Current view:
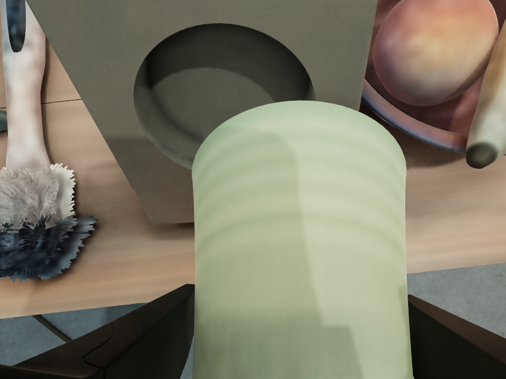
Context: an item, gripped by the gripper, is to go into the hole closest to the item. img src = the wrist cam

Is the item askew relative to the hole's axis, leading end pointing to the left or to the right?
right
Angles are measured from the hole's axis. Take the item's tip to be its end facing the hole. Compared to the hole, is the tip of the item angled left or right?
Right.
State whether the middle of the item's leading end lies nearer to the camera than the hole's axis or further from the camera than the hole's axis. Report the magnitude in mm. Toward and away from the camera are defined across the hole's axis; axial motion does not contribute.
further, 6.0 mm
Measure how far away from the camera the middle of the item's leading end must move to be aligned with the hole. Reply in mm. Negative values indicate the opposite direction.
-6.0
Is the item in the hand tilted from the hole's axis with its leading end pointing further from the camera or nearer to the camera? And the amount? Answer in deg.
nearer, 1°
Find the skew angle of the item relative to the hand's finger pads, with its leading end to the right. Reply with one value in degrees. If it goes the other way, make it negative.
1
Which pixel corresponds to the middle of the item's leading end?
[294, 186]
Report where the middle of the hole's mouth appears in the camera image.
[225, 116]
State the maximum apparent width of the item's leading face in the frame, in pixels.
212 px
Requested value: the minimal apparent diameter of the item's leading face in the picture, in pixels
142 px
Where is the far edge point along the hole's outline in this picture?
[231, 177]
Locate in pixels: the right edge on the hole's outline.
[315, 115]
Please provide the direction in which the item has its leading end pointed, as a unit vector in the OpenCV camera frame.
[0.07, -0.76, 0.65]
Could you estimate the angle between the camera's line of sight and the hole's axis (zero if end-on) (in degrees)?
36°
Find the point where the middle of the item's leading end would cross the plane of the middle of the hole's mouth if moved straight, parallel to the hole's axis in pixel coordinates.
[288, 126]
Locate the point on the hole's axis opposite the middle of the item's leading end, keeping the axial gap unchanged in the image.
[219, 176]
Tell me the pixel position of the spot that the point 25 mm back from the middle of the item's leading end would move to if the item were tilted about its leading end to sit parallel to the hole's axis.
[300, 241]
